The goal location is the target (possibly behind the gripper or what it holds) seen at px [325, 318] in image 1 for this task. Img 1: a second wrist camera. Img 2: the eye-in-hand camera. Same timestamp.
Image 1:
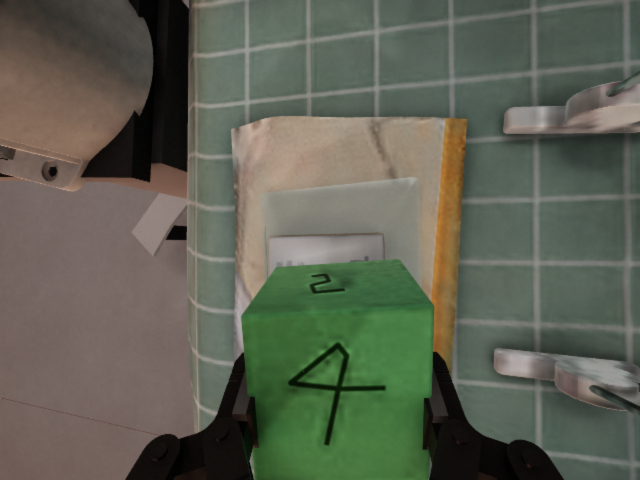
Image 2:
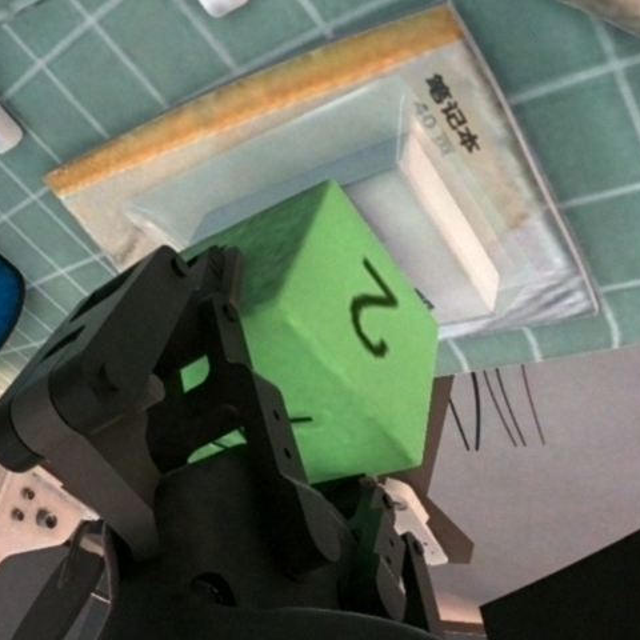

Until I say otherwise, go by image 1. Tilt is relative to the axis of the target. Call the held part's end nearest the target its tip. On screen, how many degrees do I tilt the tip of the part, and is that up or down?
11°, down
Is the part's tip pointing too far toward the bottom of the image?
No
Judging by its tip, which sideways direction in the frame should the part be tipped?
Right
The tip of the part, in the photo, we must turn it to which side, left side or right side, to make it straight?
right
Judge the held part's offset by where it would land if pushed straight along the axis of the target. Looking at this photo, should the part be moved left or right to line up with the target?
It should be moved left.
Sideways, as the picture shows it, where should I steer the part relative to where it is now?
Further left
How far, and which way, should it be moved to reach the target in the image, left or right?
10.6 mm left
